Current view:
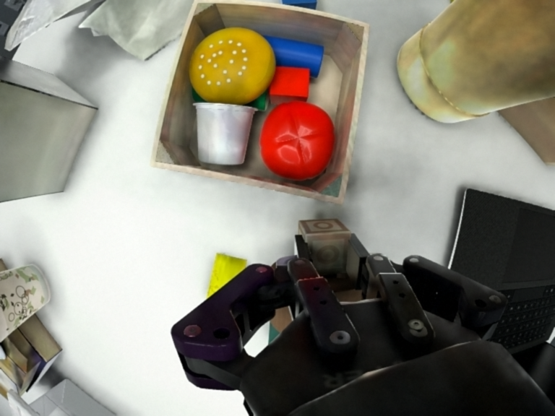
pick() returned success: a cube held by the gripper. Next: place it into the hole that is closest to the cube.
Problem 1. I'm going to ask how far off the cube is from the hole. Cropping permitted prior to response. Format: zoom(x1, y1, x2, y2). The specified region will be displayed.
zoom(270, 200, 370, 300)
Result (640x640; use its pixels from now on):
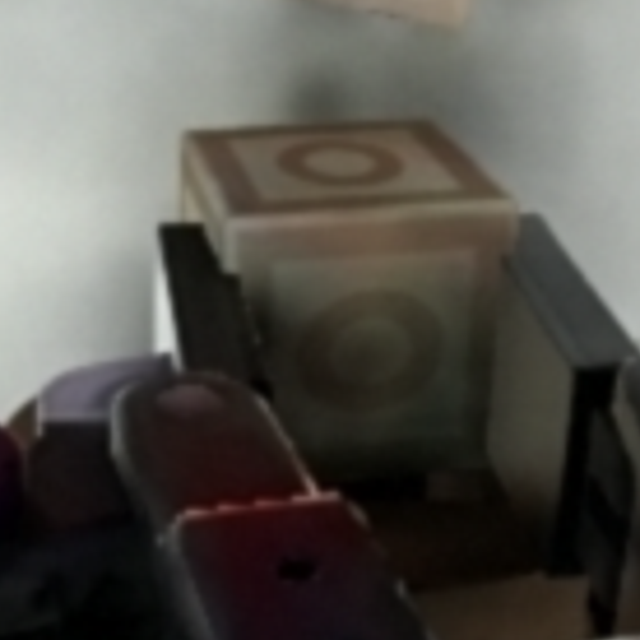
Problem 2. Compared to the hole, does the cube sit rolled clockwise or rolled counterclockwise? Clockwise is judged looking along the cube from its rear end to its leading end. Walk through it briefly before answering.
Across its leading end, its midline runs from x=197, y=428 to x=458, y=406
Matched to the hole, that would run from x=195, y=420 to x=461, y=414
So it's rolled about 7° counterclockwise
Answer: Counterclockwise
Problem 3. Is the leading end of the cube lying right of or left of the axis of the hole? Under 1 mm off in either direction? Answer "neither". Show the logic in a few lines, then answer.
Leading end at x=330, y=418, hole at x=322, y=444
Gap along the axis ≈ 3.2 mm
Pushed straight in, it lands at x=327, y=445
Its miss has a component of 5.0 px right
Scale that way ≈ 9.2 px/mm
Offset = 5.0 / 9.2 = 0.5 mm
Answer: neither
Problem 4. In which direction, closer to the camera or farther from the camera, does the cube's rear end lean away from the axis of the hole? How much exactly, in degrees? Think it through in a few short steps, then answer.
Leading end at x=330, y=418
20 mm back along its center line: x=337, y=245
If it were straight, that would be at x=342, y=239
The difference has a component of 5.6 px closer to the camera
At about 2.37 px/mm, that's 5.6 / 2.37 = 2.4 mm
Its rear end leans asin(2.4 / 20) = 7° that way, so its leading end points farther from the camera
Answer: Closer, 7°
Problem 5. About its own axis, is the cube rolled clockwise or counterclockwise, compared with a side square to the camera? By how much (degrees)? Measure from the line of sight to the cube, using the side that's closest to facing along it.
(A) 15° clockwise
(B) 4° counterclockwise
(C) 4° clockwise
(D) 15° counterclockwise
D
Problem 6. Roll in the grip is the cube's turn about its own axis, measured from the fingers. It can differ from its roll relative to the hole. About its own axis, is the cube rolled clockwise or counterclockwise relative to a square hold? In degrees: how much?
Counterclockwise, 4°
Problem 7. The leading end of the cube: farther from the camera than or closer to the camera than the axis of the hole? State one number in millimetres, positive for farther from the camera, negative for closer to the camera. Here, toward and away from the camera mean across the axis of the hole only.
-0.2
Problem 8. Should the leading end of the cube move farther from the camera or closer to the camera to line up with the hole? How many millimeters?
Farther, 0.2 mm
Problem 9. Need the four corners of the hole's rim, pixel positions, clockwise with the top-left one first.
x=179, y=394, x=434, y=399, x=486, y=500, x=189, y=497
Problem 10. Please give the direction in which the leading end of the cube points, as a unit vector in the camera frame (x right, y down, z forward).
[0.02, 0.97, 0.25]
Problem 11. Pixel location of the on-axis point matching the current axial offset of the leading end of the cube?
x=325, y=417
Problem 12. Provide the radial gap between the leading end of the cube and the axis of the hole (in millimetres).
0.6 mm
